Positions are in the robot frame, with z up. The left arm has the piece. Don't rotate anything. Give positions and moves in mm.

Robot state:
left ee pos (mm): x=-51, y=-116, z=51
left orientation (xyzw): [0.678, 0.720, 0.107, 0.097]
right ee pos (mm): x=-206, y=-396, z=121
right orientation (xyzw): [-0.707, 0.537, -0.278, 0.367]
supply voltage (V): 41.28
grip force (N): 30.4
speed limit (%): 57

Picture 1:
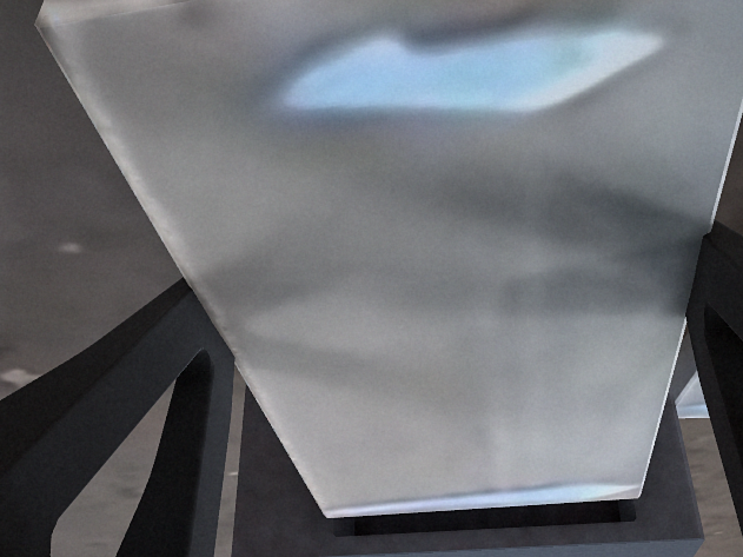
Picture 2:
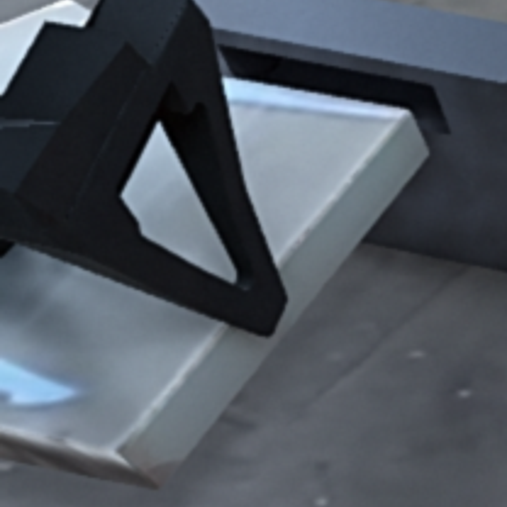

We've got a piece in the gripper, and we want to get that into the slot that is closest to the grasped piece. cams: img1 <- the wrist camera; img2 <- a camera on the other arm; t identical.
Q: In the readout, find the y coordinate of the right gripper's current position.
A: -396 mm
